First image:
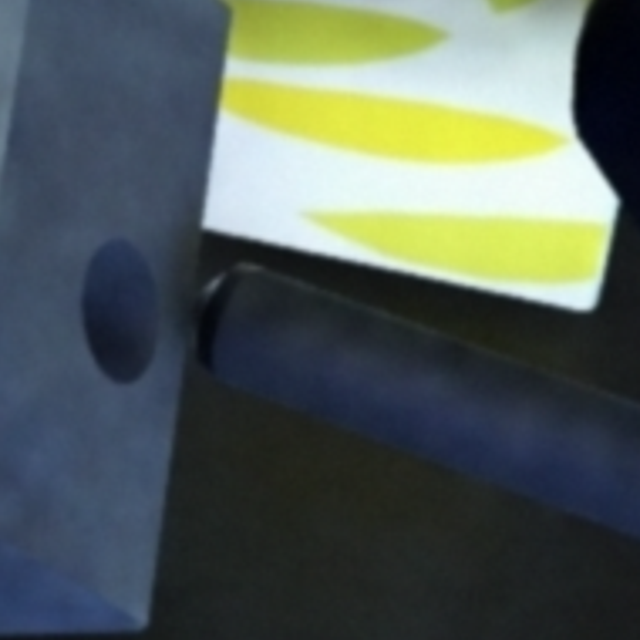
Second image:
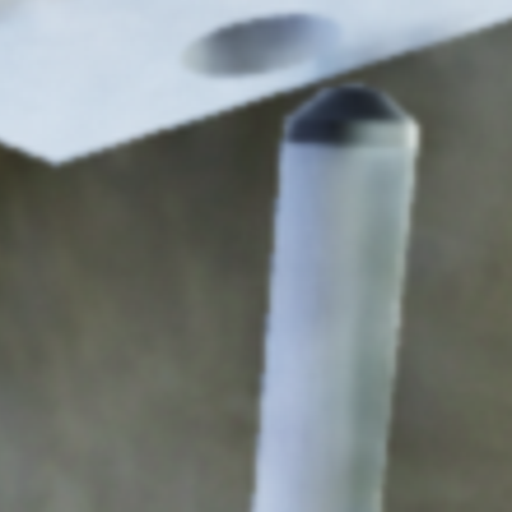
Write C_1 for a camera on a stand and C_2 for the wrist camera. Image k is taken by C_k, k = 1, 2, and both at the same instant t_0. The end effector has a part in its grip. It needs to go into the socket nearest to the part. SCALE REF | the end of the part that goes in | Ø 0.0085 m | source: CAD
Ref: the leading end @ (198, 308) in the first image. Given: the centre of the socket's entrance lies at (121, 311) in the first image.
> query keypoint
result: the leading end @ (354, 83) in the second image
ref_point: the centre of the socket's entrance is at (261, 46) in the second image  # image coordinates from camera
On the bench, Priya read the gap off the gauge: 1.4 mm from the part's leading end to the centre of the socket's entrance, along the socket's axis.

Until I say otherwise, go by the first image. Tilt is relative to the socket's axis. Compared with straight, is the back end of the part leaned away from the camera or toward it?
Away from the camera

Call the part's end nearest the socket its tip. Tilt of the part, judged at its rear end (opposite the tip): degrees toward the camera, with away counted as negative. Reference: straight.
-5°

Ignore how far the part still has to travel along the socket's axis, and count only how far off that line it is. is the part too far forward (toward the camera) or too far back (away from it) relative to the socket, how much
too far back, 8 mm

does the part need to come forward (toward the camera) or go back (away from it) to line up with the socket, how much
forward, 8 mm

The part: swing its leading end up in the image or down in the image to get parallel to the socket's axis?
Down

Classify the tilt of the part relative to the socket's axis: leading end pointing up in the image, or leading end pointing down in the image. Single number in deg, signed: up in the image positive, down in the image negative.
22
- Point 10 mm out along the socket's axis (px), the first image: (246, 302)
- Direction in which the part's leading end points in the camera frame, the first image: [-0.86, -0.32, 0.40]
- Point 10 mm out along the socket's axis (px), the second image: (281, 205)
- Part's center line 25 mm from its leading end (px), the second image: (320, 469)
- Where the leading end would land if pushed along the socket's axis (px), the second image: (351, 61)
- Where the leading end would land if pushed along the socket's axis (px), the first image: (180, 309)

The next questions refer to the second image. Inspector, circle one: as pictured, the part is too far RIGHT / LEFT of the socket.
Right

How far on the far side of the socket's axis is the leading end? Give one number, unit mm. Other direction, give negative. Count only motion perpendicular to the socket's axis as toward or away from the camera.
6

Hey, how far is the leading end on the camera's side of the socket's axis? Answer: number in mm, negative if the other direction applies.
-6
